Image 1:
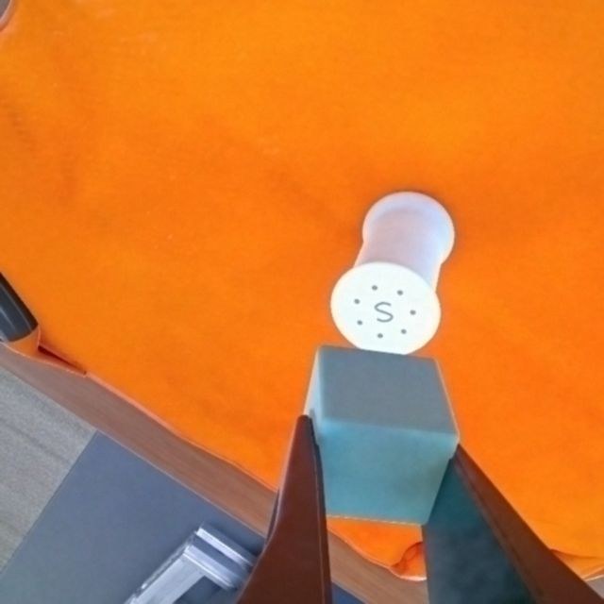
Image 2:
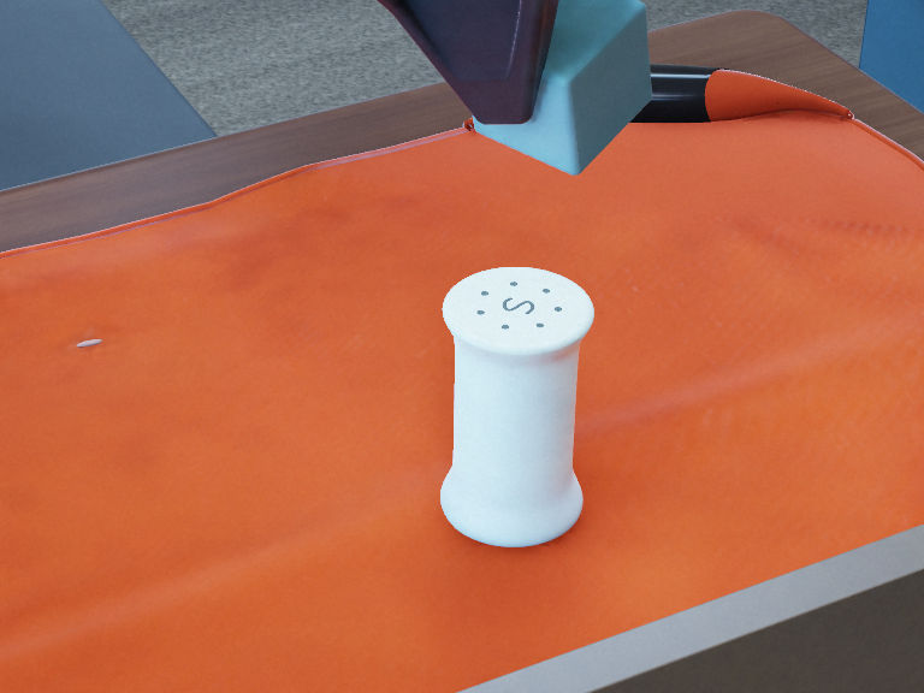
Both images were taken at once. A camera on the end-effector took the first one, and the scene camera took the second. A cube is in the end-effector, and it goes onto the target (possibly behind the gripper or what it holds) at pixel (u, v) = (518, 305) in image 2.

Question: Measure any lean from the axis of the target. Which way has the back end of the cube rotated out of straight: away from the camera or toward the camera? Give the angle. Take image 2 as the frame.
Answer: Toward the camera, 14°

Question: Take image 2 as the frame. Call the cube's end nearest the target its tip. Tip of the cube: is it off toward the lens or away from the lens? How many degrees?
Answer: Away from the lens, 14°

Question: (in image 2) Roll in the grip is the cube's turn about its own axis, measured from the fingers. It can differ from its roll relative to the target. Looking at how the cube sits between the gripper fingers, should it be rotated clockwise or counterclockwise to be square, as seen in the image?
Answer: Counterclockwise

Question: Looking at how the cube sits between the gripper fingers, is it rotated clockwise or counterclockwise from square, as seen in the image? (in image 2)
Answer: Clockwise

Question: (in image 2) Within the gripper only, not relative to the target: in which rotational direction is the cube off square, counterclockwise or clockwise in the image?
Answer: Clockwise

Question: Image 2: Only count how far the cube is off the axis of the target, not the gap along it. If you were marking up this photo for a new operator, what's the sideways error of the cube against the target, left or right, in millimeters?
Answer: Right, 6.9 mm

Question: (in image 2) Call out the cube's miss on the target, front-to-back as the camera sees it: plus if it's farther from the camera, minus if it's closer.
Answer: -6.8 mm

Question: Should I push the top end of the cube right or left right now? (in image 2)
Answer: Right
